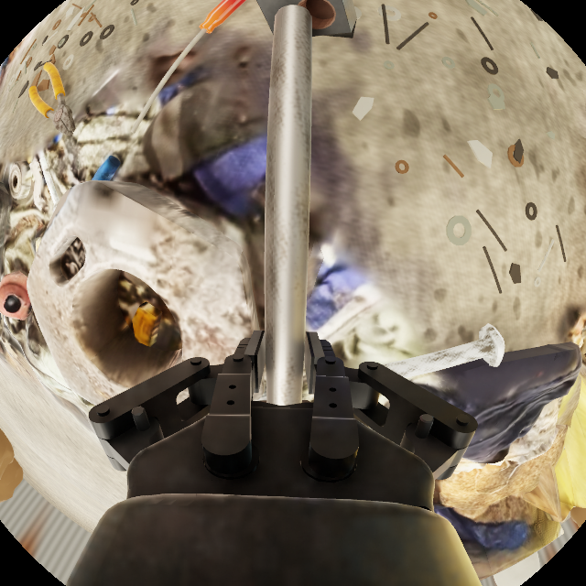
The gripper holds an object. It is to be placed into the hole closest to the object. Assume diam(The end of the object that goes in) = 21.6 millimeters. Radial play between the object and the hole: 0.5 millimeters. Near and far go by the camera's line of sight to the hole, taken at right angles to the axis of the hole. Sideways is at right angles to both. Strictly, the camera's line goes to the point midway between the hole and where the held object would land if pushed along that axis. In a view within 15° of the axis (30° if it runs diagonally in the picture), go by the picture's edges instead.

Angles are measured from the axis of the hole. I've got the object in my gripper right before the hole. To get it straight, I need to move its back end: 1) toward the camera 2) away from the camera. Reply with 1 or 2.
1
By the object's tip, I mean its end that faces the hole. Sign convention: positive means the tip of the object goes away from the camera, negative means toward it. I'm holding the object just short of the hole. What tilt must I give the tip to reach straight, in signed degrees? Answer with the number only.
15
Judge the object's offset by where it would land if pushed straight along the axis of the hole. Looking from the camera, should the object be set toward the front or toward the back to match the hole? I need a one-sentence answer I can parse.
It should be set toward the front.
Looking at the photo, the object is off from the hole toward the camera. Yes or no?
No
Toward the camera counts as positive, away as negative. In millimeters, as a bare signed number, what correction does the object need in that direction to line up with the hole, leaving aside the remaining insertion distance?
8
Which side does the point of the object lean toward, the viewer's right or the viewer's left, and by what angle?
The viewer's left, 26°
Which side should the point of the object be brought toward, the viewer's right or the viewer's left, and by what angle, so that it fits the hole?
The viewer's right, 26°
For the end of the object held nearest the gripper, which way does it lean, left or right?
right
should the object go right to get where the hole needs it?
yes
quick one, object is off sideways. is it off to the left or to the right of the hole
to the left
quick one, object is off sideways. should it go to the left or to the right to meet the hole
to the right
